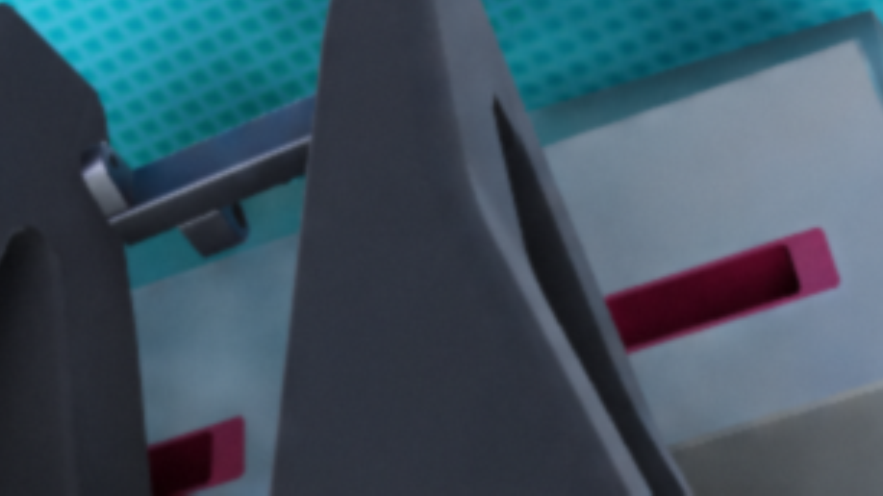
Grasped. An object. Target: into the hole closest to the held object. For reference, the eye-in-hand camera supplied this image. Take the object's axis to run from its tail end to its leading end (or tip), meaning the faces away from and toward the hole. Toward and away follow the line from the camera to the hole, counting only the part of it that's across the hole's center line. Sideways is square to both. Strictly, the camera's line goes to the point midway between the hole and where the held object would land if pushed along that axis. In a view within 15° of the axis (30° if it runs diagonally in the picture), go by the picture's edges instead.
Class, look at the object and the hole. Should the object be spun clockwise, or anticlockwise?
clockwise
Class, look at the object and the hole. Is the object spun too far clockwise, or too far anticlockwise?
anticlockwise
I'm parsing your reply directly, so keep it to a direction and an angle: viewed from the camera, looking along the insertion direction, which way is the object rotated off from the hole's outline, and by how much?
counterclockwise 2.8°
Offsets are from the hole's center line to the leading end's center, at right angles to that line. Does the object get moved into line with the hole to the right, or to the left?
right
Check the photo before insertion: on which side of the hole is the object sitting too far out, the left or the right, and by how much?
The left, 14.0 mm
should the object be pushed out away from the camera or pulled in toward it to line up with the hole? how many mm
pulled in toward the camera, 6.4 mm
